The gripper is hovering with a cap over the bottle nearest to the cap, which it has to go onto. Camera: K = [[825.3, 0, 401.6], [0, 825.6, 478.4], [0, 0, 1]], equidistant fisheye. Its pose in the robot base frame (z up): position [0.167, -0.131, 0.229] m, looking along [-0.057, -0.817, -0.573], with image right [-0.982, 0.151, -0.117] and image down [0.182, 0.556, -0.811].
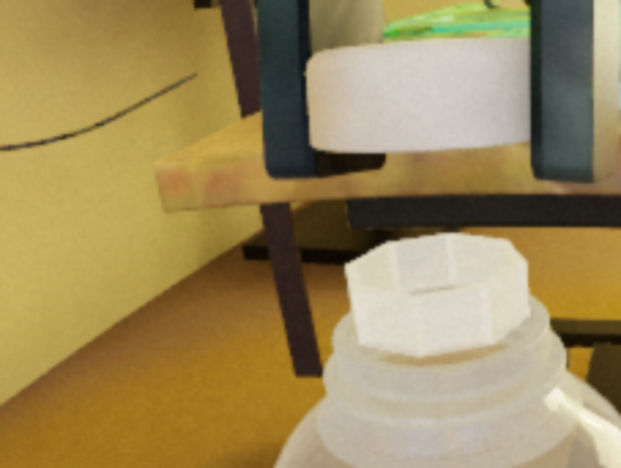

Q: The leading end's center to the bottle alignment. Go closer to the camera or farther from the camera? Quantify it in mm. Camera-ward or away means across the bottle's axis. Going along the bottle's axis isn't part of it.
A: 0.6 mm farther
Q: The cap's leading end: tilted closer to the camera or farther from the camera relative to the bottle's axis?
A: closer
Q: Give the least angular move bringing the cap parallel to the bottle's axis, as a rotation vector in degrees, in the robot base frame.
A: [-4, 3, 0]
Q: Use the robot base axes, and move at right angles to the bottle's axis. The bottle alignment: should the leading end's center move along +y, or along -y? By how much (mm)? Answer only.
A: 0.9 mm -y
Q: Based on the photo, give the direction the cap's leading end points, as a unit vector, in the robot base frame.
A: [0.06, 0.07, -1.00]
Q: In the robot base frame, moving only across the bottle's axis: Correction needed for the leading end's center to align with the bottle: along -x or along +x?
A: +x
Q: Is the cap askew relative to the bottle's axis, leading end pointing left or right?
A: left
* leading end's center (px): (433, 135)
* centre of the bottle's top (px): (433, 262)
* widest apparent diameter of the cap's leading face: 246 px
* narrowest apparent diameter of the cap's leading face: 29 px
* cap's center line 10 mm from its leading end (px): (427, 50)
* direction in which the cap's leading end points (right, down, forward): [0.07, 0.86, 0.51]
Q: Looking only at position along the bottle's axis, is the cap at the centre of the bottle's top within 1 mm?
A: no
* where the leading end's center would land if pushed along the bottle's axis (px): (447, 263)
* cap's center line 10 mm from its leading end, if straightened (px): (424, 51)
